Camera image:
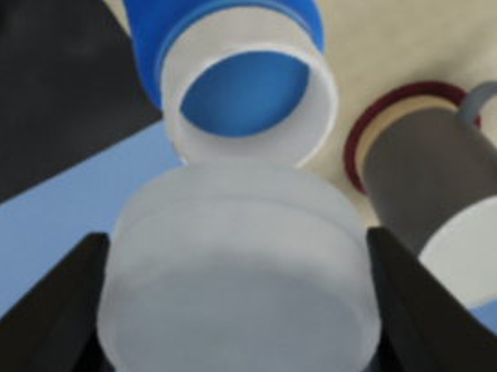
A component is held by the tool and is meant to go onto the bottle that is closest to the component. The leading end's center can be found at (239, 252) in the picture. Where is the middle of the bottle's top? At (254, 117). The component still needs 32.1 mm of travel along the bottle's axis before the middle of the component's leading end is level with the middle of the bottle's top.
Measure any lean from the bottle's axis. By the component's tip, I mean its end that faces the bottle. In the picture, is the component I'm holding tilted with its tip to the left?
No
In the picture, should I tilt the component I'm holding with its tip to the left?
Yes
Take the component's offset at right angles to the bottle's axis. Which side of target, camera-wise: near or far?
Far.
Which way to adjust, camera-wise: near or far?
Near.
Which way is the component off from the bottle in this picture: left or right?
left
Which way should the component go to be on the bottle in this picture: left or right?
right
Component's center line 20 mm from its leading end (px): (238, 349)
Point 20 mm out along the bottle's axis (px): (276, 179)
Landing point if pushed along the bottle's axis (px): (211, 141)
